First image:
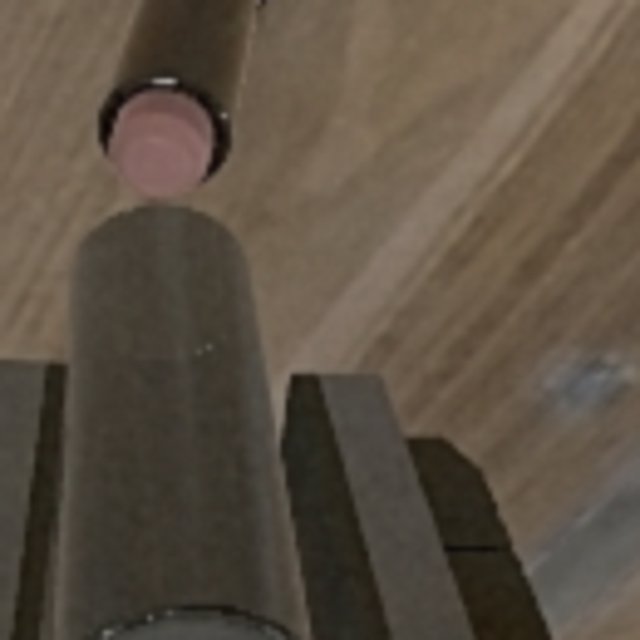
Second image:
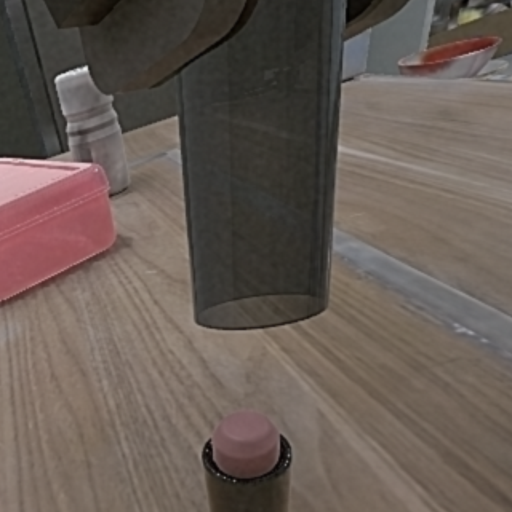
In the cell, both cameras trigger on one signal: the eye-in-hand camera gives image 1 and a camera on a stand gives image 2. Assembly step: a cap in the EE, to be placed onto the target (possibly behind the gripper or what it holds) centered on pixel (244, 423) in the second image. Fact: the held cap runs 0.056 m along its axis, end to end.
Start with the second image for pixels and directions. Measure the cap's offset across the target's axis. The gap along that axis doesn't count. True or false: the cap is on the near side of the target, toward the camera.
False
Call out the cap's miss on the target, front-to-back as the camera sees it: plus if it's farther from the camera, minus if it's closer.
+2.4 mm
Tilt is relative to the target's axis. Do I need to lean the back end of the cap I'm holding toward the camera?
Yes.
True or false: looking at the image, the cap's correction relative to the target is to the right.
False
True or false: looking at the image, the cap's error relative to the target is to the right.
True
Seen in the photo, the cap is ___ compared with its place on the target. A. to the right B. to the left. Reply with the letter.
A
